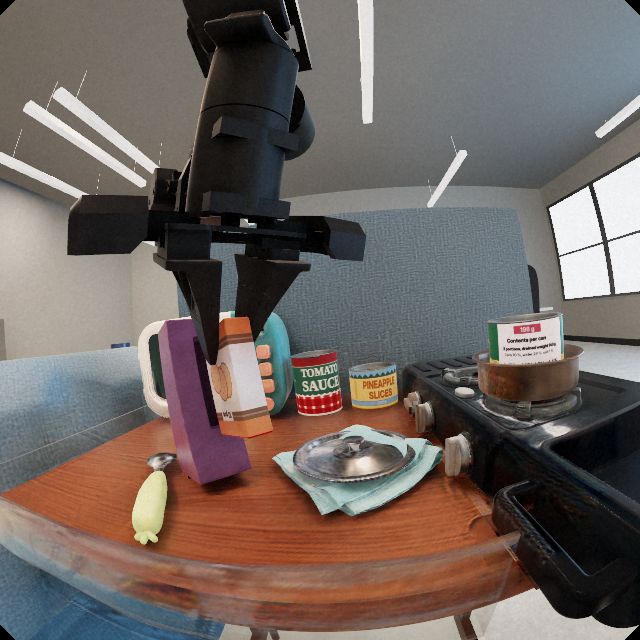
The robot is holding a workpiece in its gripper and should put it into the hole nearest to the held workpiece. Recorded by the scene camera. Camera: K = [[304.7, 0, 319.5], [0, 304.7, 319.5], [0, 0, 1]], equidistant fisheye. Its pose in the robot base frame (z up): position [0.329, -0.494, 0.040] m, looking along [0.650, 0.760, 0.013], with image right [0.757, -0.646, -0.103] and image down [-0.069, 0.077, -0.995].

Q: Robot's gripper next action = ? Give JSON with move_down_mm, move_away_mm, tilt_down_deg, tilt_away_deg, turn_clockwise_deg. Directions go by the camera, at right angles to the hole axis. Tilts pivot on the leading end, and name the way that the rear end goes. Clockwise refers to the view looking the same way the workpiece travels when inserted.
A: {"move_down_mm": -4.5, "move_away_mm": 0.1, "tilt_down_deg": 1, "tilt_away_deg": 1, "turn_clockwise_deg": -1}
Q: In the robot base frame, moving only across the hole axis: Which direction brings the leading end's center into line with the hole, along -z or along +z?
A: +z
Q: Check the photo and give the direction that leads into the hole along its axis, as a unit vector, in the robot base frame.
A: [0.00, 0.98, -0.20]
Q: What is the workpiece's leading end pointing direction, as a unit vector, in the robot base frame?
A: [0.02, 0.98, -0.21]
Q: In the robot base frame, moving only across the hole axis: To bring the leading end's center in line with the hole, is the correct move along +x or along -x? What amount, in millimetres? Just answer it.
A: -x, 0.4 mm
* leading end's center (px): [221, 384]
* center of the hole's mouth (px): [211, 381]
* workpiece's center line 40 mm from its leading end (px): [242, 377]
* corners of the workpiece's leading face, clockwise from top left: [201, 337], [223, 335], [243, 430], [221, 435]
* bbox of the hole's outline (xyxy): [192, 334, 232, 429]
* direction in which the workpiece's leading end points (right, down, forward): [-0.59, 0.29, 0.75]
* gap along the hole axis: 19.1 mm
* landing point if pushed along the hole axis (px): [213, 386]
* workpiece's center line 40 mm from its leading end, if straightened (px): [243, 378]
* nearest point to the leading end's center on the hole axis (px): [219, 378]
